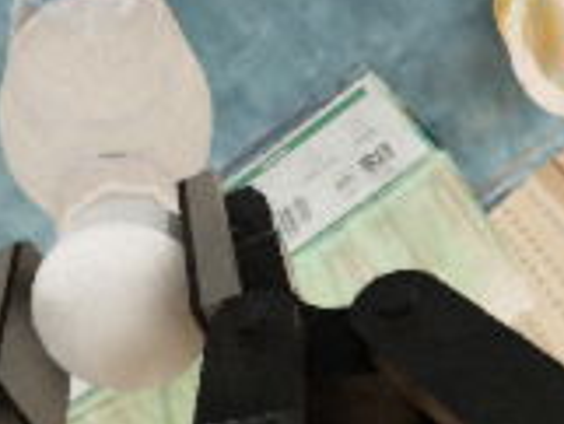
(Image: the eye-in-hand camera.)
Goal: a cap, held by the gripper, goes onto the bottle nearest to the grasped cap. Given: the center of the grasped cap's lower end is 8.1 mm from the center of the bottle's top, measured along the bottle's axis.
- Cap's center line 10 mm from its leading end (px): [123, 303]
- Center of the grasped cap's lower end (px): [130, 281]
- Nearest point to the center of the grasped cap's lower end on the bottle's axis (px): [127, 264]
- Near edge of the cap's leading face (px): [122, 199]
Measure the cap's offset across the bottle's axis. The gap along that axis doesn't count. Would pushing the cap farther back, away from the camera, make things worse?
Yes
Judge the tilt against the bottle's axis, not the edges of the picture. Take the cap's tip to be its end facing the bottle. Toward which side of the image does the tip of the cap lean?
Right
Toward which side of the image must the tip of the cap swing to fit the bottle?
Left
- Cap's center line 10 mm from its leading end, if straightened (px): [135, 313]
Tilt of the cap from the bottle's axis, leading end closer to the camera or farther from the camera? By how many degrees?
Farther, 12.9°
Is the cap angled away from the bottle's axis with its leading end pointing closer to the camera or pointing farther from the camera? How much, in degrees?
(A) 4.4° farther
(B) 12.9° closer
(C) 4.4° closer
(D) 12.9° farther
D
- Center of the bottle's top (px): [123, 241]
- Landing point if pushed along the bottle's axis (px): [127, 257]
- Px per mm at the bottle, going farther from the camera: 4.7
